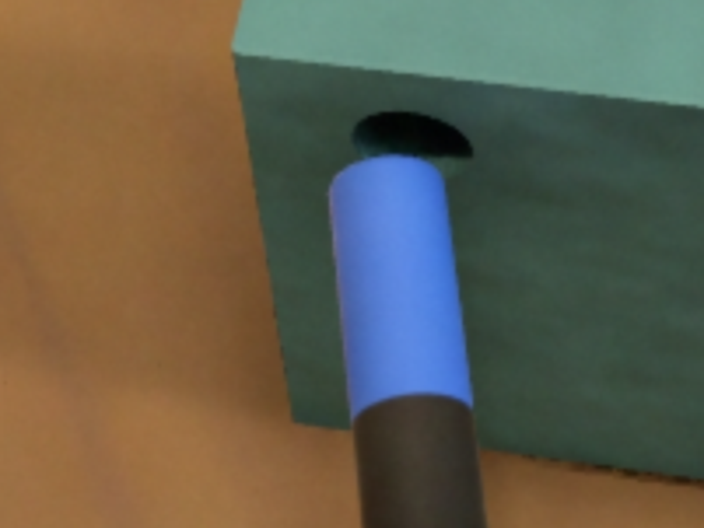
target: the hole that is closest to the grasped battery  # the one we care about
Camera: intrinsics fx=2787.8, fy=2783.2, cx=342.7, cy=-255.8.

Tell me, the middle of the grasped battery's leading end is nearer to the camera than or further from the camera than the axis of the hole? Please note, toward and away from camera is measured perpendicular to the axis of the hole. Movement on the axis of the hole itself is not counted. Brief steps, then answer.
Leading end at (384, 173), hole at (412, 146)
Gap along the axis ≈ 5.0 mm
Pushed straight in, it lands at (393, 127)
Its miss has a component of 14.7 px nearer to the camera
Scale that way ≈ 5.84 px/mm
Offset = 14.7 / 5.84 = 2.5 mm
So: Nearer

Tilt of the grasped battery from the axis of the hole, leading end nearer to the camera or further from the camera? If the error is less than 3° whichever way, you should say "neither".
neither

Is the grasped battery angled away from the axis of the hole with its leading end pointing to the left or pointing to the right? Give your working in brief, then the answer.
Leading end at (384, 173)
30 mm back along its center line: (419, 484)
If it were straight, that would be at (323, 480)
The difference has a component of 94.9 px to the right
At about 12.1 px/mm, that's 94.9 / 12.1 = 7.8 mm
Its rear end leans asin(7.8 / 30) = 15° that way, so its leading end points to the left
So: Left

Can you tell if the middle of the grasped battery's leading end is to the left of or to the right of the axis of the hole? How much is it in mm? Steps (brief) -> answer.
Leading end at (384, 173), hole at (412, 146)
Gap along the axis ≈ 5.0 mm
Pushed straight in, it lands at (393, 127)
Its miss has a component of 21.5 px to the left
Scale that way ≈ 10.98 px/mm
Offset = 21.5 / 10.98 = 2.0 mm
So: Left, 2.0 mm

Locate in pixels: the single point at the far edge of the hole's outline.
(405, 177)

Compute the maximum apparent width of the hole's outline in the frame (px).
124 px

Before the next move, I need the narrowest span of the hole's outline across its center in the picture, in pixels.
65 px

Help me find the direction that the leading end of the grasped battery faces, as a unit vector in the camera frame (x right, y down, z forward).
[-0.09, -0.76, 0.65]

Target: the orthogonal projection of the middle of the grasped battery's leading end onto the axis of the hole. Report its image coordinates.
(403, 192)
